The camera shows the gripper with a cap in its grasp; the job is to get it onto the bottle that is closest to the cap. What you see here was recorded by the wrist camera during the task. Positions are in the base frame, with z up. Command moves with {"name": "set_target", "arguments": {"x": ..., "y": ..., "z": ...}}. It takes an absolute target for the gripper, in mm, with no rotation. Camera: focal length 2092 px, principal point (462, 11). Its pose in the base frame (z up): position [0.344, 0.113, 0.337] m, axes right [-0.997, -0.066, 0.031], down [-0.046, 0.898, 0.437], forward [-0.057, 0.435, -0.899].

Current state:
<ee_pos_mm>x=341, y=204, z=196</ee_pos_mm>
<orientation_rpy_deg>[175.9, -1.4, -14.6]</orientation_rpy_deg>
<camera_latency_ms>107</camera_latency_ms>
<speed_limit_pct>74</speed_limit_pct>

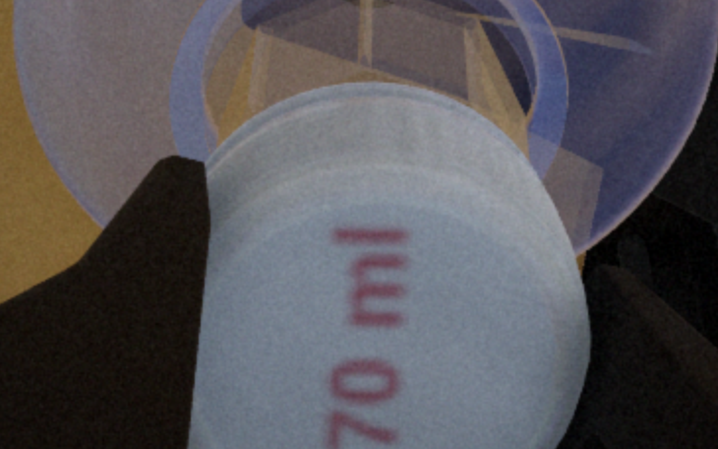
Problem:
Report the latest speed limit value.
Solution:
74%
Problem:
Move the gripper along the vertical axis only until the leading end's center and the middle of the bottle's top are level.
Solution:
{"name": "set_target", "arguments": {"x": 341, "y": 204, "z": 190}}
